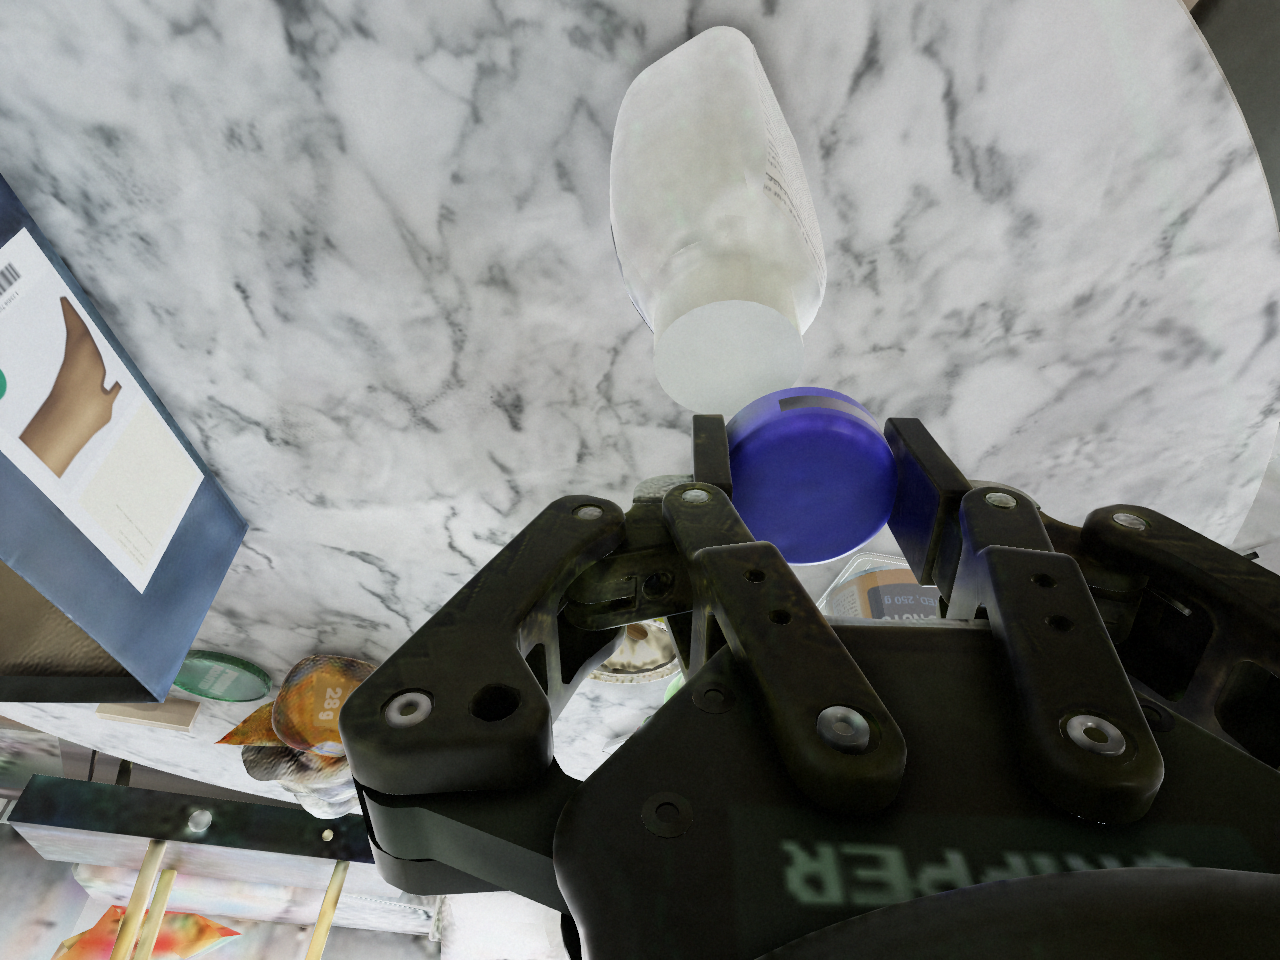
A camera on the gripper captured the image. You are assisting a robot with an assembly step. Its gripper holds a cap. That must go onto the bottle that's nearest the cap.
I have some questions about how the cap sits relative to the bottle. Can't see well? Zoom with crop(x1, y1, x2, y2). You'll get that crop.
crop(540, 140, 1040, 640)
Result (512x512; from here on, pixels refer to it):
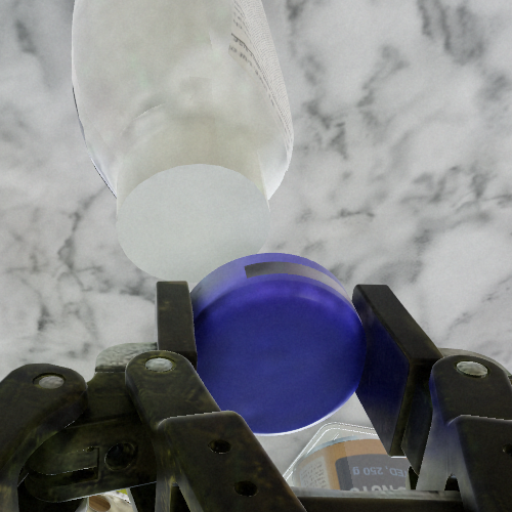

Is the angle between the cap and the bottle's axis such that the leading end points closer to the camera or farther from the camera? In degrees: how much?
Farther, 16.5°

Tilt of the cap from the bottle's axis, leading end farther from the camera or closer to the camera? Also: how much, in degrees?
Farther, 16.5°

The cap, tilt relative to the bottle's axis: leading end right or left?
Left

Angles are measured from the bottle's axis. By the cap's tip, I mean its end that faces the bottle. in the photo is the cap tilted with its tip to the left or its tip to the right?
left

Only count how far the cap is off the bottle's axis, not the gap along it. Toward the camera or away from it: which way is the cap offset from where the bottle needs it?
Away

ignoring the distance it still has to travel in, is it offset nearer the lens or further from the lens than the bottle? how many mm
further from the lens, 16 mm

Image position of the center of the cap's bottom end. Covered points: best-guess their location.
(263, 328)

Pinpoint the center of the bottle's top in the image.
(192, 228)

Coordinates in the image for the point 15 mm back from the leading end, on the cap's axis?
(272, 363)

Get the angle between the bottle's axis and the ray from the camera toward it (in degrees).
39.4°

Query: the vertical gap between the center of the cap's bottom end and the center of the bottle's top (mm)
20 mm

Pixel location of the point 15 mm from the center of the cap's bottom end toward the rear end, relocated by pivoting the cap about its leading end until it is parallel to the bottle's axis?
(271, 378)

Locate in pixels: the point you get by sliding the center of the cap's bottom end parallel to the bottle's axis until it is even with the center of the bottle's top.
(254, 270)
